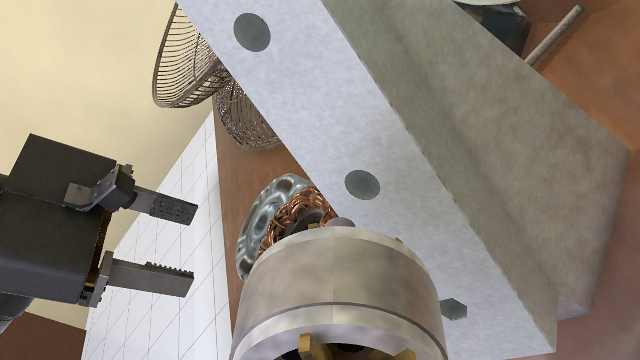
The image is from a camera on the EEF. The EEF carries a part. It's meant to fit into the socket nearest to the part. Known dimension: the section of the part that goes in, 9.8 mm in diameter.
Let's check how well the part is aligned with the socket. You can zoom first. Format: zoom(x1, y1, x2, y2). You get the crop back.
zoom(230, 110, 430, 310)
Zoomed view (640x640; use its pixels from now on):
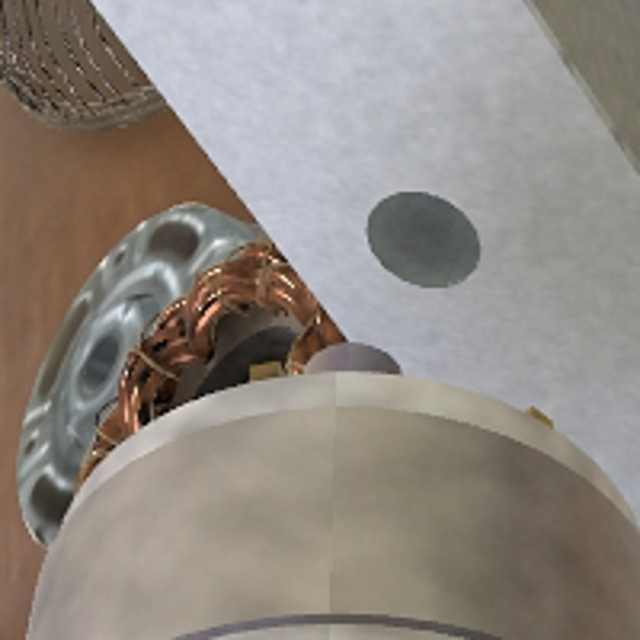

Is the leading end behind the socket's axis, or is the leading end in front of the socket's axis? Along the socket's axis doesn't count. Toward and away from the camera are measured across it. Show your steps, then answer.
Leading end at [352, 381], socket at [423, 240]
Gap along the axis ≈ 26.9 mm
Pushed straight in, it lands at [430, 222]
Its miss has a component of 19.5 px toward the viewer
Scale that way ≈ 7.09 px/mm
Offset = 19.5 / 7.09 = 2.8 mm
Answer: In front

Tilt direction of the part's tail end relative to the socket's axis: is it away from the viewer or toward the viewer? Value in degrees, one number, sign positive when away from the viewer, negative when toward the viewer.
-6

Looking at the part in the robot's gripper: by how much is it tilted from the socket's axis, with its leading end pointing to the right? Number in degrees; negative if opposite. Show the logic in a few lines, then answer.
Leading end at [352, 381]
30 mm back along its center line: [349, 621]
If it were straight, that would be at [241, 606]
The difference has a component of 102.6 px to the right
At about 11.92 px/mm, that's 102.6 / 11.92 = 8.6 mm
Its tail end leans asin(8.6 / 30) = 17° that way, so its leading end points to the left
Answer: -17

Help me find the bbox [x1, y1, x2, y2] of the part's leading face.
[300, 342, 404, 419]

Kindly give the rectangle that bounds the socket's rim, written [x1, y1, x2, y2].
[365, 191, 481, 288]

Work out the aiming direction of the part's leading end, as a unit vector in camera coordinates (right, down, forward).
[0.04, -0.60, 0.80]

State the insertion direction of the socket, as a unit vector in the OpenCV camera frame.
[0.34, -0.57, 0.75]
